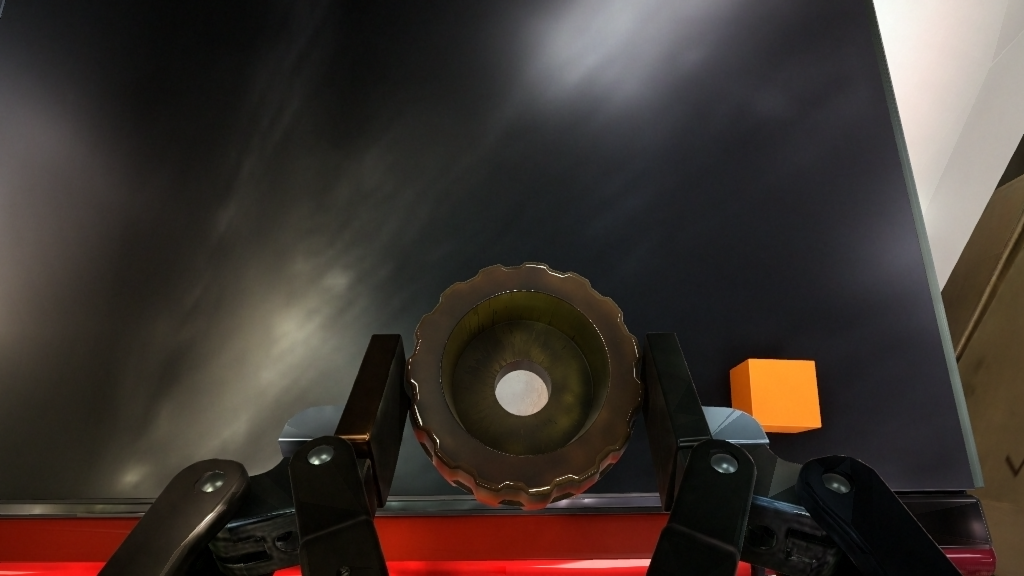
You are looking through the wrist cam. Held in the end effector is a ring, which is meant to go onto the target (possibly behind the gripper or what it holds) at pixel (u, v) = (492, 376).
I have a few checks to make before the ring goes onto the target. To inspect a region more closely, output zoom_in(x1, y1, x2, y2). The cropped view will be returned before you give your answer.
zoom_in(370, 246, 700, 576)
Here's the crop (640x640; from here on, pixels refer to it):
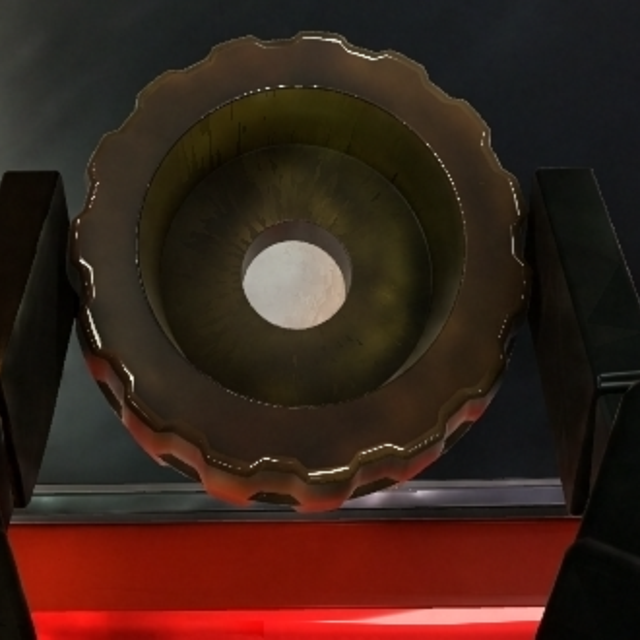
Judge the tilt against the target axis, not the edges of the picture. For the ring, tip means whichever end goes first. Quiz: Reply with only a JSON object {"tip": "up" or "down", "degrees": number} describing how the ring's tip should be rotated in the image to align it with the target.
{"tip": "up", "degrees": 5.3}
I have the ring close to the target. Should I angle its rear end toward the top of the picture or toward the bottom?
Bottom
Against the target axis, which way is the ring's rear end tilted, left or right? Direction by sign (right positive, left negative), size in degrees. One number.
+1.3
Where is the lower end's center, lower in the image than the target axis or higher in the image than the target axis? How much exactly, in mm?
7.1 mm lower
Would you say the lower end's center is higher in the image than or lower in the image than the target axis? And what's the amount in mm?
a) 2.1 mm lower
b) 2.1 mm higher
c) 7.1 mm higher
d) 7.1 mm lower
d
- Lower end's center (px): [293, 292]
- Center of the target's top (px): [236, 253]
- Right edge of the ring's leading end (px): [500, 293]
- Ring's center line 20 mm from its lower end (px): [298, 260]
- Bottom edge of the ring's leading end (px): [295, 513]
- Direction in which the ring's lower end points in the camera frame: [-0.02, 0.38, 0.93]
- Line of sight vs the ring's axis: 12.2°
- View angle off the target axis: 8.8°
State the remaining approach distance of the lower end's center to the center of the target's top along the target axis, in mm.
Unclear when looking along the axis: probably 3 to 23 mm. A side view would help.
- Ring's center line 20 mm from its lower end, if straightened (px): [294, 274]
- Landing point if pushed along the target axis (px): [293, 299]
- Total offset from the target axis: 11.3 mm
